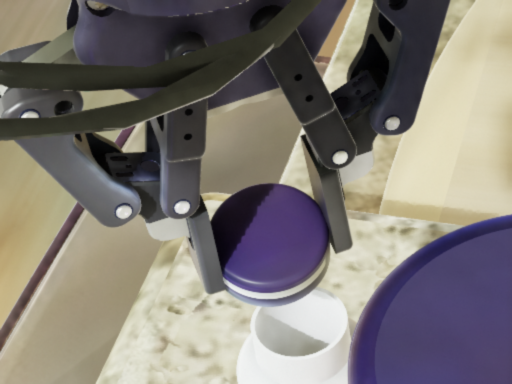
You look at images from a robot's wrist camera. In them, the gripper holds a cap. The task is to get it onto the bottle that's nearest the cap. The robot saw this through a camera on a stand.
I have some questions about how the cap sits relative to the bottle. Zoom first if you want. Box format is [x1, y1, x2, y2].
[160, 120, 410, 370]
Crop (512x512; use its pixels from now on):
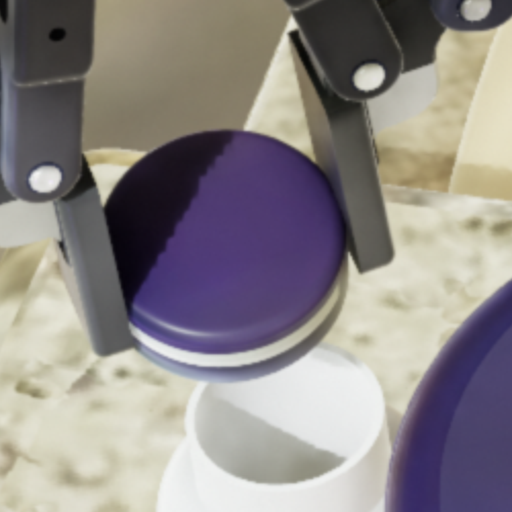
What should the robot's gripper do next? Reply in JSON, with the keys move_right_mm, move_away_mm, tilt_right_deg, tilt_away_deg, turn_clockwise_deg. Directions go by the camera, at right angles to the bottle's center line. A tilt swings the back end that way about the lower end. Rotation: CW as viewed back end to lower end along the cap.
{"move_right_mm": 5.3, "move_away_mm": -2.6, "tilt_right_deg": -1, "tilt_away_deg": 14, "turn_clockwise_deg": 0}
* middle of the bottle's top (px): (284, 413)
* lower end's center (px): (226, 276)
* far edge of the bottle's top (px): (270, 339)
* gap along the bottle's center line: 33 mm
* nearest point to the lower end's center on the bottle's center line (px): (261, 282)
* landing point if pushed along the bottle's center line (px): (251, 407)
